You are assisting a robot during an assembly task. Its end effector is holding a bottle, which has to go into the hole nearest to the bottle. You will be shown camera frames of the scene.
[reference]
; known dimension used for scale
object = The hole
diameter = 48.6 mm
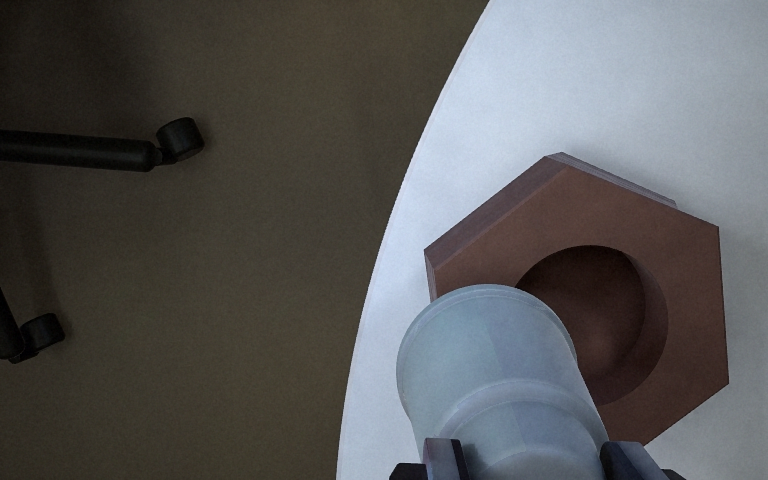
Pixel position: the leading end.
[484, 368]

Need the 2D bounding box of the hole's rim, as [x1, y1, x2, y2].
[502, 245, 668, 408]

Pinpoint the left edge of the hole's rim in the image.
[501, 329]

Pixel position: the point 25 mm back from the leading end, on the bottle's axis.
[499, 410]

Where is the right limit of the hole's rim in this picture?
[668, 326]

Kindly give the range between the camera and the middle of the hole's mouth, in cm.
25.3 cm

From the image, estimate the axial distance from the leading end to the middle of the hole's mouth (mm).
22.7 mm

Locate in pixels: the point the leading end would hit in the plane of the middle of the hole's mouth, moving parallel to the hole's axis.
[471, 342]

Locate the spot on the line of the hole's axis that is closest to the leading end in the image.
[610, 352]

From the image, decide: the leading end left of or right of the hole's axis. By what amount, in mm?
left, 32.9 mm

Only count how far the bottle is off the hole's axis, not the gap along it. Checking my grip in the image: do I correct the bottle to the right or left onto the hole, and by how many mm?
Right, 32.9 mm

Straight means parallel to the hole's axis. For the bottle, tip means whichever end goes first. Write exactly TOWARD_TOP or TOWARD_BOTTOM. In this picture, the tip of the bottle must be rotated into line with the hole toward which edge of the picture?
TOWARD_BOTTOM

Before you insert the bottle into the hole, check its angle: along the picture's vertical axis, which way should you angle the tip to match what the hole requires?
Down

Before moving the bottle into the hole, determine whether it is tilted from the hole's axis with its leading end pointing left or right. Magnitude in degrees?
right, 2 deg

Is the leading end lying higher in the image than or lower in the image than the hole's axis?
lower

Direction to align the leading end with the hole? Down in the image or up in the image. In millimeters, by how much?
up, 3.6 mm
